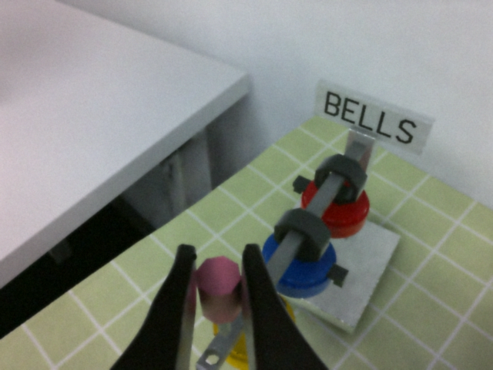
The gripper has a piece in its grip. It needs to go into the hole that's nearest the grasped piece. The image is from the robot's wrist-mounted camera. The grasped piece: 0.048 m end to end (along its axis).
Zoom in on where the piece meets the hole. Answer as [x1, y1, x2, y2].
[180, 270, 280, 370]
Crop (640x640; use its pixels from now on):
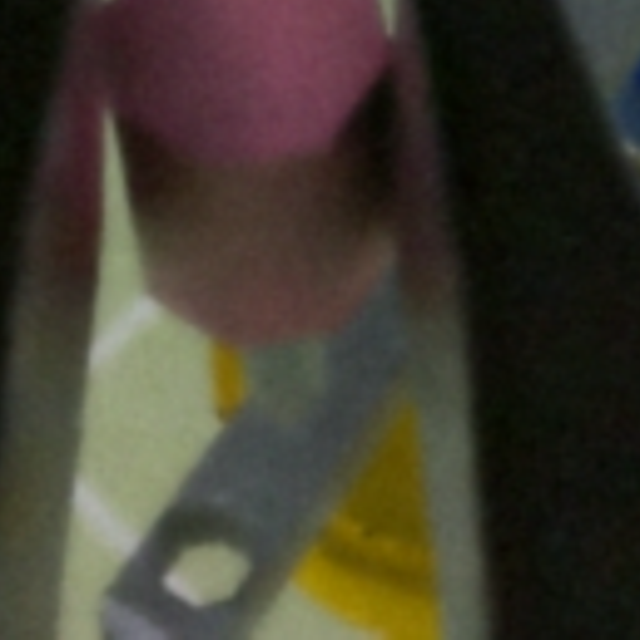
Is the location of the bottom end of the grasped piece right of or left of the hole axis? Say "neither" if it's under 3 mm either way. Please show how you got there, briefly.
Leading end at (287, 411), hole at (204, 555)
Gap along the axis ≈ 24.2 mm
Pushed straight in, it lands at (301, 552)
Its miss has a component of 96.8 px right
Scale that way ≈ 14.13 px/mm
Offset = 96.8 / 14.13 = 6.9 mm
So: right
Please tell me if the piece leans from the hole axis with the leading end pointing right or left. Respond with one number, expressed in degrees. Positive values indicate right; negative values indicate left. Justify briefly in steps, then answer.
Leading end at (287, 411)
30 mm back along its center line: (262, 193)
If it were straight, that would be at (266, 195)
The difference has a component of 4.2 px left
At about 17.45 px/mm, that's 4.2 / 17.45 = 0.2 mm
Its top leans asin(0.2 / 30) = 0° that way
So: 0
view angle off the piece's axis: 24 deg
